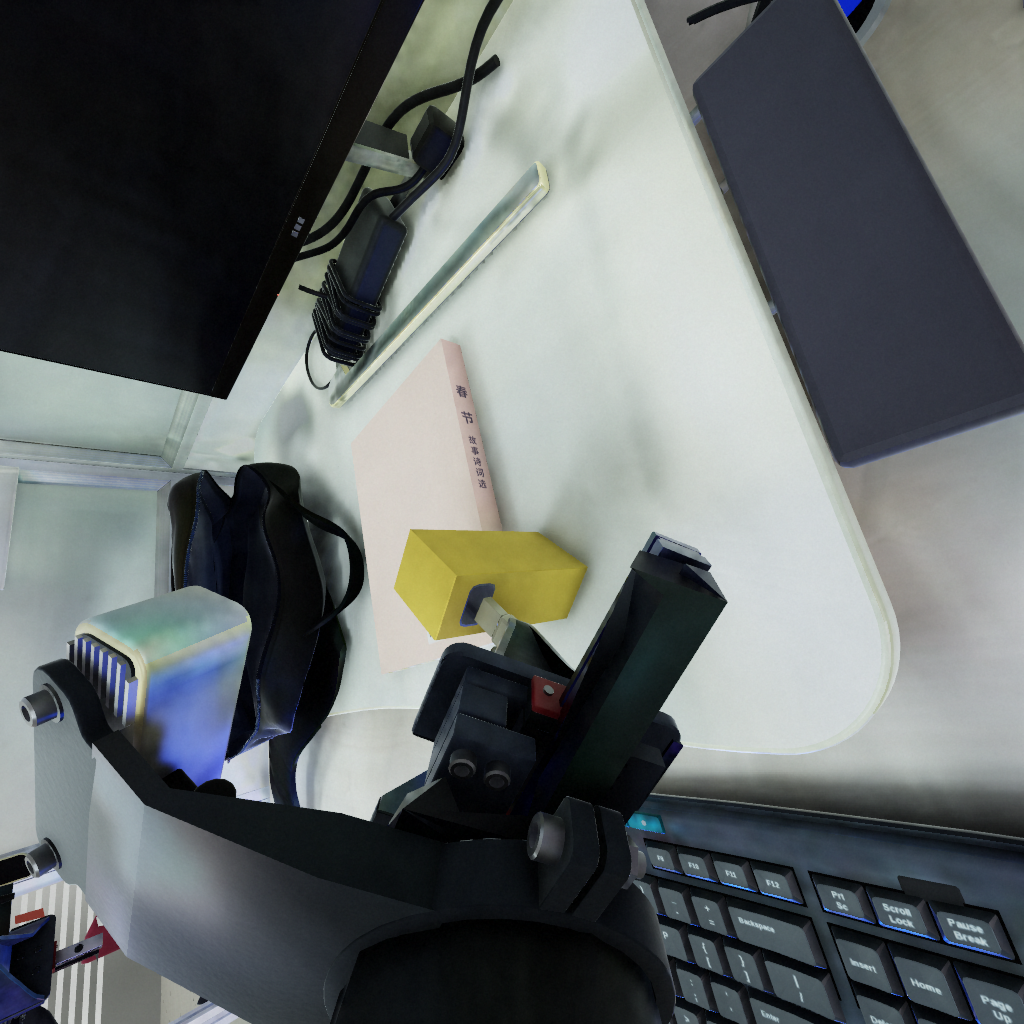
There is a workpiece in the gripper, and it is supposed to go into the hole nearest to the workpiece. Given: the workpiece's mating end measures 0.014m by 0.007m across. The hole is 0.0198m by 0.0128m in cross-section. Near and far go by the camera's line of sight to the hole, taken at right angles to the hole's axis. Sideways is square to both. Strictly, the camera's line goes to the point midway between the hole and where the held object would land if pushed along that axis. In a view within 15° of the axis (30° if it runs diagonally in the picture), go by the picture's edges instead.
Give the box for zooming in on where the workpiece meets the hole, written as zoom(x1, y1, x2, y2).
zoom(430, 550, 530, 650)
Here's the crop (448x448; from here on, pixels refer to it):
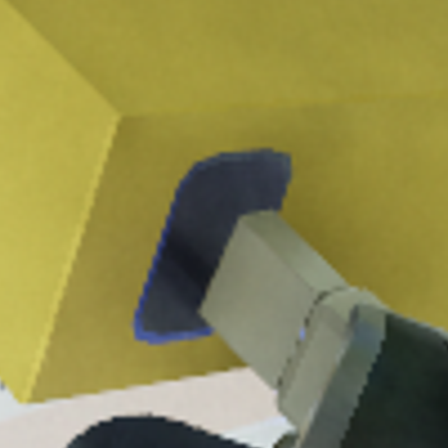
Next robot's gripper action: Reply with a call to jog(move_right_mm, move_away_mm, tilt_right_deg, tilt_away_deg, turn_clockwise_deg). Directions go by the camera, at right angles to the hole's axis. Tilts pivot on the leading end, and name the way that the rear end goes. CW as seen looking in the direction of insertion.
jog(-0.5, 0.0, 0, -9, 0)
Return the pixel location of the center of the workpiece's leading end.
[233, 259]
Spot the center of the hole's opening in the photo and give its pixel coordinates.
[213, 246]
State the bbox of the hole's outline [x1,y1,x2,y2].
[131, 155, 294, 339]
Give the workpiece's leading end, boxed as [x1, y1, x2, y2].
[195, 206, 272, 313]
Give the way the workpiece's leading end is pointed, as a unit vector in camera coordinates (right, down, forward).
[-0.65, -0.50, 0.57]
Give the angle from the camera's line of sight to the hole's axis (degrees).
51
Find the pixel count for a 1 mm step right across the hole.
10.5
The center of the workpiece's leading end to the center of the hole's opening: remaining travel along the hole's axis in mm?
2.9 mm
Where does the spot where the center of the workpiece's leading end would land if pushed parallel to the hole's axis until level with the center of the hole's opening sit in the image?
[217, 243]
